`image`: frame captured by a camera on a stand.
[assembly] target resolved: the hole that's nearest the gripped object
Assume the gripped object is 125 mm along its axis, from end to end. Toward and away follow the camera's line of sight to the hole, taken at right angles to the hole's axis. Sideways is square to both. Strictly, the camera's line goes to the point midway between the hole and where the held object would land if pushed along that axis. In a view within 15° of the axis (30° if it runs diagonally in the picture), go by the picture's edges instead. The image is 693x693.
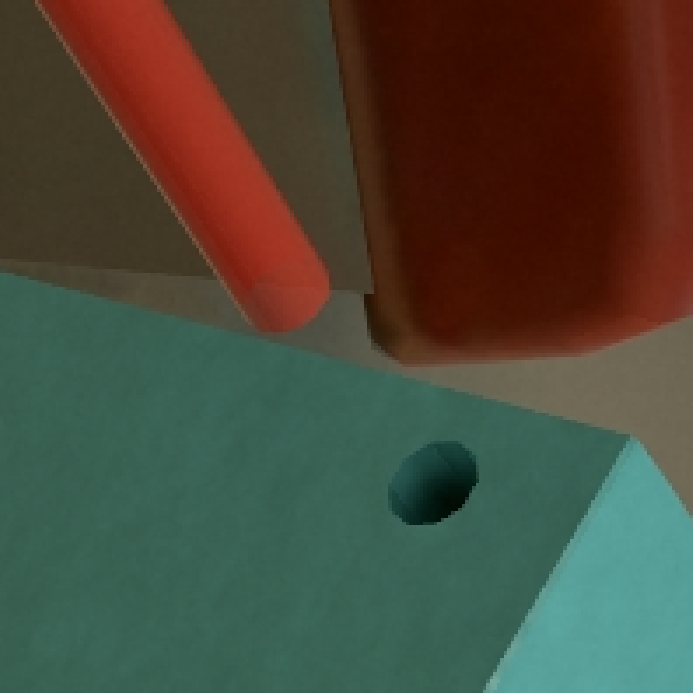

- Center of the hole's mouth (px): [433, 483]
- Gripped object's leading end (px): [287, 296]
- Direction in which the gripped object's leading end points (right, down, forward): [0.34, 0.49, 0.80]
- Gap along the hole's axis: 27.0 mm
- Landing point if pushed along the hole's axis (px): [483, 538]
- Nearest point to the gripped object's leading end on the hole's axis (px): [235, 240]
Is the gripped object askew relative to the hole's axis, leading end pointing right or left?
Left
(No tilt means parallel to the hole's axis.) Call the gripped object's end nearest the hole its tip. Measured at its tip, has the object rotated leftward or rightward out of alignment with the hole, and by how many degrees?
Leftward, 5°
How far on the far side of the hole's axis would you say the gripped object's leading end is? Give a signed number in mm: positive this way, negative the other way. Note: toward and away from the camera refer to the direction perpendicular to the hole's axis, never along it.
-6.8
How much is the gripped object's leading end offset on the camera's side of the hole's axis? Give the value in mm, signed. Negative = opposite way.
6.8
